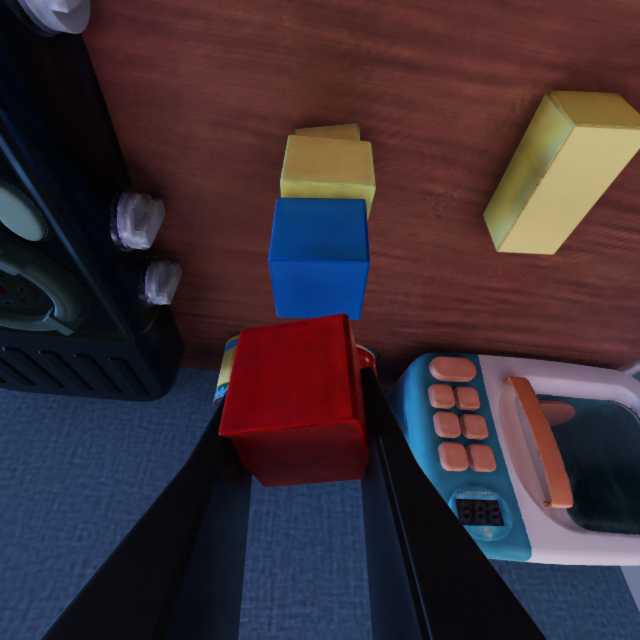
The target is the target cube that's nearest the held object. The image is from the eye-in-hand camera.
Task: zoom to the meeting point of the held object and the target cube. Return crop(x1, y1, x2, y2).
crop(170, 220, 460, 510)
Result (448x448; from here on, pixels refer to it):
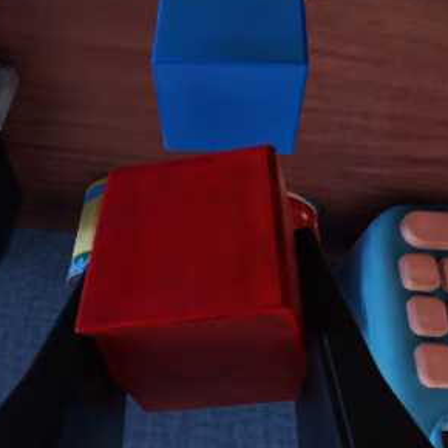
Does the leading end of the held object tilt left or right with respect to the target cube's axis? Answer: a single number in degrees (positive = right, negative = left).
-2
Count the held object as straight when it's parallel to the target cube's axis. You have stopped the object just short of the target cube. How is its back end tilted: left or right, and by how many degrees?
Right, 2°
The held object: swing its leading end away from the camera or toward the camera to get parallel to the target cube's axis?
toward
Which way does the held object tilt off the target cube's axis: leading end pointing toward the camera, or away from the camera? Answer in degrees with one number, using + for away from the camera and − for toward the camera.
10
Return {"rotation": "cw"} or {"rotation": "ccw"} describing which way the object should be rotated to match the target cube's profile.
{"rotation": "cw"}
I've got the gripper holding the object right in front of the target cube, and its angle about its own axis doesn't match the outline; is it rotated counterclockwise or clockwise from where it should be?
It's rotated 13° counterclockwise from where it should be.
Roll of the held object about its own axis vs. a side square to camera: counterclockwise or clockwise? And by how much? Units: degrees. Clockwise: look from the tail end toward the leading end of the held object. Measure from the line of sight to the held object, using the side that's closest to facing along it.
counterclockwise, 16°
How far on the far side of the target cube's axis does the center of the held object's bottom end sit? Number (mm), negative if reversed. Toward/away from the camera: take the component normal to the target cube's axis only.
3.2
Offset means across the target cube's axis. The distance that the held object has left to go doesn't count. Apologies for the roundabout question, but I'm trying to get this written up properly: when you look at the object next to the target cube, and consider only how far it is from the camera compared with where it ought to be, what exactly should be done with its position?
Move it closer to the camera
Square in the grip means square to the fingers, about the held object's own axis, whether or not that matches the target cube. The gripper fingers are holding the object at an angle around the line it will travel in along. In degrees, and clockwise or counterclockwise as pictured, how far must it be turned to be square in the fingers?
13 degrees, clockwise
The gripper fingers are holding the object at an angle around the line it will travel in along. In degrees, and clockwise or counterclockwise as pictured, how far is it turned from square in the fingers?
13 degrees, counterclockwise
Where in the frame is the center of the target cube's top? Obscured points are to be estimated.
(229, 113)
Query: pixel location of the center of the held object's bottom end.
(209, 210)
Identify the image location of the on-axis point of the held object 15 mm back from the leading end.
(207, 282)
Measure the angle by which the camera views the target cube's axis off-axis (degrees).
51°
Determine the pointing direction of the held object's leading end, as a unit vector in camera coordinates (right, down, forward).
[0.00, -0.71, 0.71]
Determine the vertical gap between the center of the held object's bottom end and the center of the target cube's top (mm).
20.7 mm
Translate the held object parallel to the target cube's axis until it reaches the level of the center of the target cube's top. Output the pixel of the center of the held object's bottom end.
(215, 122)
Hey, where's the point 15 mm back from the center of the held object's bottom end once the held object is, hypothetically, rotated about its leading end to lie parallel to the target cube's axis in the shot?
(204, 289)
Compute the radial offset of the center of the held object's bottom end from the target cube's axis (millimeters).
4.2 mm
